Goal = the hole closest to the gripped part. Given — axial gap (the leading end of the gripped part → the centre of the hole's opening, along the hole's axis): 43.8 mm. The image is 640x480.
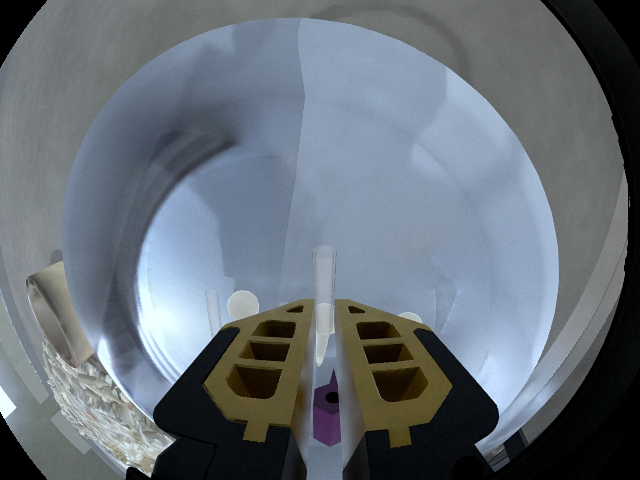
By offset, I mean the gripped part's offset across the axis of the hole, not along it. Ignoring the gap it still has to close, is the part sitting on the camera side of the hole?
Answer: No

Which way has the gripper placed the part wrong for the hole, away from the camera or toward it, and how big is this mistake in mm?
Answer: Away from the camera, 1.5 mm.

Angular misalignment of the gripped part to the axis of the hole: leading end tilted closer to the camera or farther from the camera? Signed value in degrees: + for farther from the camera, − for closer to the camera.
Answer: 20

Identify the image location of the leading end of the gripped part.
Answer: (323, 329)

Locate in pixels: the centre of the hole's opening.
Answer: (333, 397)

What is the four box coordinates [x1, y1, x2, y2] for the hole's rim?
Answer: [325, 391, 341, 403]

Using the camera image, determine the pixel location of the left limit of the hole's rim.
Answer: (325, 397)

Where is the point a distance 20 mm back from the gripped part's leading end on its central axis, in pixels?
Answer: (324, 298)

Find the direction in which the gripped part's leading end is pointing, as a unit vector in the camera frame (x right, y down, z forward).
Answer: [0.01, 0.81, 0.59]

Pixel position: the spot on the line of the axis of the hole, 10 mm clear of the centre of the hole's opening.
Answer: (334, 385)

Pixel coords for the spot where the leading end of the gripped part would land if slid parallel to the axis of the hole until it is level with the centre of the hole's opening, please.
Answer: (322, 394)

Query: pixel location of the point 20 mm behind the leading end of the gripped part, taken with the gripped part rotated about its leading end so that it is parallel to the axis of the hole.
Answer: (324, 286)
